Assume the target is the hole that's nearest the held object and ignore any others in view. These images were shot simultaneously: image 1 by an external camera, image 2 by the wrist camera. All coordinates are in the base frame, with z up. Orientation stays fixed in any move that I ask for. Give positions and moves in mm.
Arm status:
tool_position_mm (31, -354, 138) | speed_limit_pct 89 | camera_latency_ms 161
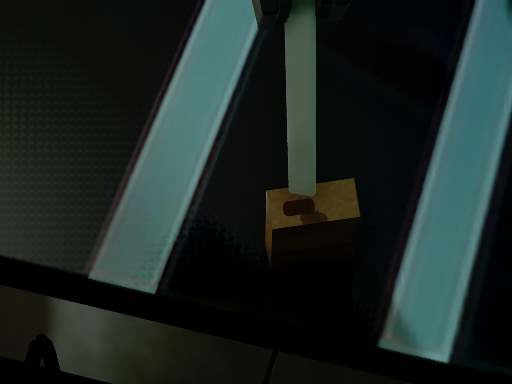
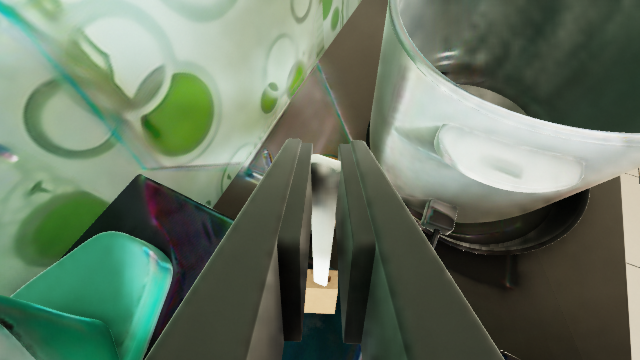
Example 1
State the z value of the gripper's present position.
138 mm
